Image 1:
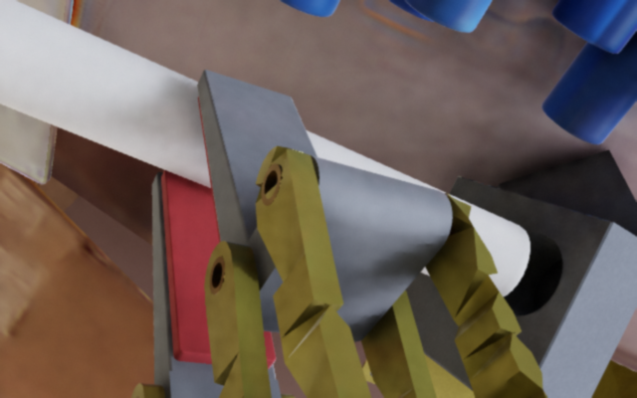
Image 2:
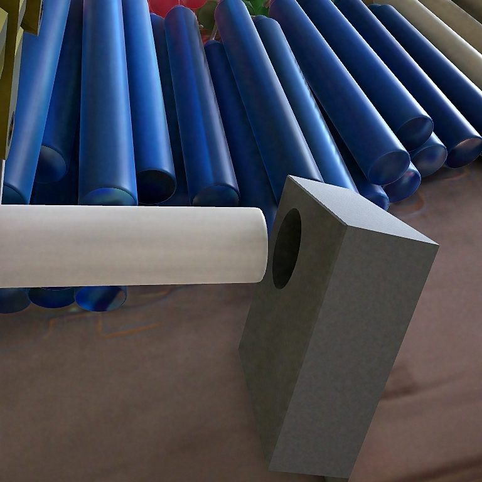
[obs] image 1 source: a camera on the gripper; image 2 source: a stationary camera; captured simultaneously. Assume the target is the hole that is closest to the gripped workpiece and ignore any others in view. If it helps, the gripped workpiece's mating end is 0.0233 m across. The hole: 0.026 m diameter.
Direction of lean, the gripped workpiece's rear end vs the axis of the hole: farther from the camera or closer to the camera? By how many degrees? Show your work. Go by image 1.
If it were straight, the gripped workpiece would be seen about 46° from end-on
It's seen about 57° from end-on
Its rear end leans 57 - 46 = 11° farther from the camera, so its leading end points closer to the camera
Answer: 11° farther

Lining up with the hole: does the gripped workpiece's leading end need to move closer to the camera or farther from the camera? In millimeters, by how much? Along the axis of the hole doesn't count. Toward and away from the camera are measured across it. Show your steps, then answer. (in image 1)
Image 1: leading end at [504, 262], hole at [524, 273]
Image 2: leading end at [259, 245], hole at [285, 248]
Let g be the gap along the axis, d the offset away from image 1's camera, and s the offset downward in image 1
s ≈ -0.1 mm
In image 1 it looks 6.4 mm out along the axis: 0.7 g + 0.71 d = 6.4
In image 2 it looks 0.5 mm across the axis (down is positive): 0.95 d + 0.32 s = 0.5
Solving: g = 8.6 mm, d = 0.6 mm
Answer: 0.6 mm closer
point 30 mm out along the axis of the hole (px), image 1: [453, 237]
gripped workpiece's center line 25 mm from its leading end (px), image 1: [433, 232]
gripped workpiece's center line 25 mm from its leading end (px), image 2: [179, 245]
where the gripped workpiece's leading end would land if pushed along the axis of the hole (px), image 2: [285, 250]
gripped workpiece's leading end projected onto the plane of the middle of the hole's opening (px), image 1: [523, 272]
